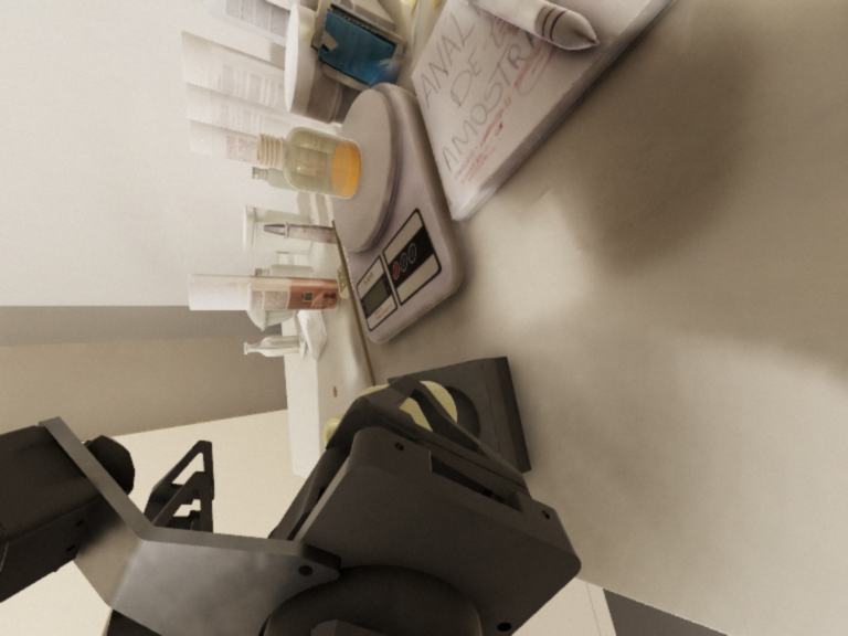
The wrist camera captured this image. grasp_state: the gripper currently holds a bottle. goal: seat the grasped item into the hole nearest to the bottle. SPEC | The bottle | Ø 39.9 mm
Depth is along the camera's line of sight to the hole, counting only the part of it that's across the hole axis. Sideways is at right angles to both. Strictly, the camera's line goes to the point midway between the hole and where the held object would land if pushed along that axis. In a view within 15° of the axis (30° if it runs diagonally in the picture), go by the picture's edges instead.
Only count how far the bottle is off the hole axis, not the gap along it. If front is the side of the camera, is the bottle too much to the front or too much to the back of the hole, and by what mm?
Too much to the back, 6 mm.
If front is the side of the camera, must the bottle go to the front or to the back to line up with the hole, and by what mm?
To the front, 6 mm.
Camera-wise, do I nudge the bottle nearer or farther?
nearer
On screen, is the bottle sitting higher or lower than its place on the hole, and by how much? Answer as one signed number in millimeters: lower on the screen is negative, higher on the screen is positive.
+8 mm
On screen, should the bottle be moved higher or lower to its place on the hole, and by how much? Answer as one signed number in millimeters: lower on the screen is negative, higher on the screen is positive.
-8 mm
